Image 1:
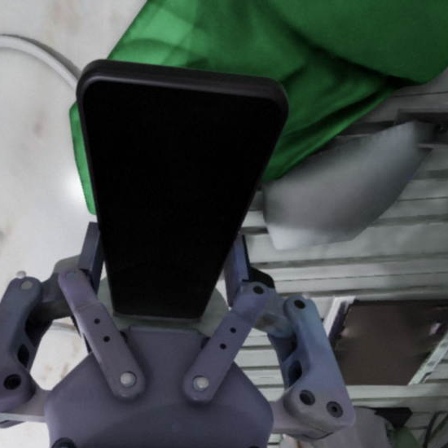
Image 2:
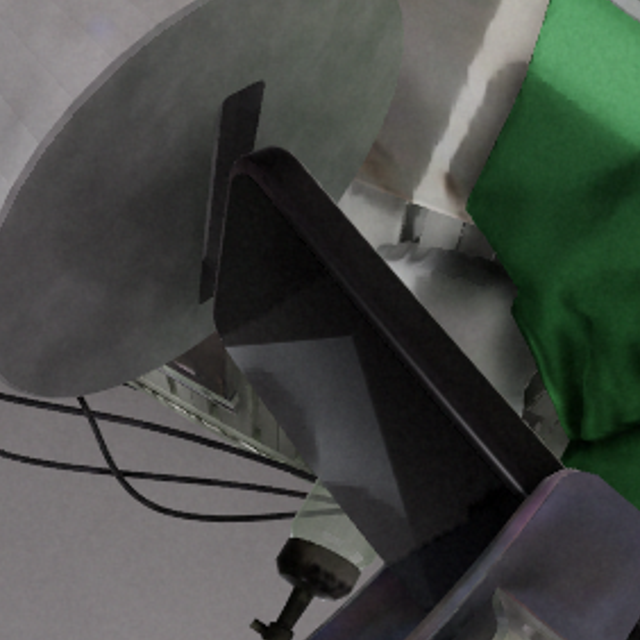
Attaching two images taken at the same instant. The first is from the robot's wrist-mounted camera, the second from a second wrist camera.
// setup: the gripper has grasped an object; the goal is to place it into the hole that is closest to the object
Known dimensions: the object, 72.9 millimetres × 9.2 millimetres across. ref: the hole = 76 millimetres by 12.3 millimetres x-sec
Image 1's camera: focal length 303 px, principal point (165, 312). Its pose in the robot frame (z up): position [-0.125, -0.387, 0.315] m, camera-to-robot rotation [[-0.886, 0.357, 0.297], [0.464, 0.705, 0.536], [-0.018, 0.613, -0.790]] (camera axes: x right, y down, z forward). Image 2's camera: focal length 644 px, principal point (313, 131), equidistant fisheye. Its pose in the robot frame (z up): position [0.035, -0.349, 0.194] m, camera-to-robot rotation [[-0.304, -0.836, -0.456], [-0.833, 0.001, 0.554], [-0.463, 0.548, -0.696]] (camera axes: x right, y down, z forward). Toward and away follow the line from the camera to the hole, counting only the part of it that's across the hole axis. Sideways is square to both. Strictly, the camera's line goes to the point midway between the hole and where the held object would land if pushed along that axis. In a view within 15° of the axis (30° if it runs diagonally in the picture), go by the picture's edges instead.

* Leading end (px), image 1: (157, 313)
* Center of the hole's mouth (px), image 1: (157, 314)
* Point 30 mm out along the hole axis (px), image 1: (159, 291)
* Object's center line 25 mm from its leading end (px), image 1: (159, 298)
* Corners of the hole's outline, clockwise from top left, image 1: (114, 305), (201, 311), (202, 323), (112, 316)
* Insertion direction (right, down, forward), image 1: [-0.07, 0.60, 0.80]
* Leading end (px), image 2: (232, 242)
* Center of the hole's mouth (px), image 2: (225, 212)
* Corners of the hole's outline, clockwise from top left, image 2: (218, 101), (266, 76), (231, 283), (198, 307)
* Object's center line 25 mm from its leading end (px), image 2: (296, 329)
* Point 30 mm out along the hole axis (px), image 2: (318, 298)
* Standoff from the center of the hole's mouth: 7.6 mm
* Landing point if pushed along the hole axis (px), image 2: (210, 221)
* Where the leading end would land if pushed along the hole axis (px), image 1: (157, 318)

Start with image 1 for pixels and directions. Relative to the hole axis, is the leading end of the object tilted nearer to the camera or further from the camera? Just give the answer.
Further

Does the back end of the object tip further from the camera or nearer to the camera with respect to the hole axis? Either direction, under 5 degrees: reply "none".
Nearer

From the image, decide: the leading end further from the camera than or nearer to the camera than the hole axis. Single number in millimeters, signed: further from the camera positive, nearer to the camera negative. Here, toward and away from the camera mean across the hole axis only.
-4.6

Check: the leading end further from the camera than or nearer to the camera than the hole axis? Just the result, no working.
Nearer

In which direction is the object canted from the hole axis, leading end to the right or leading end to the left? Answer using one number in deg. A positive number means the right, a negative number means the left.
-1
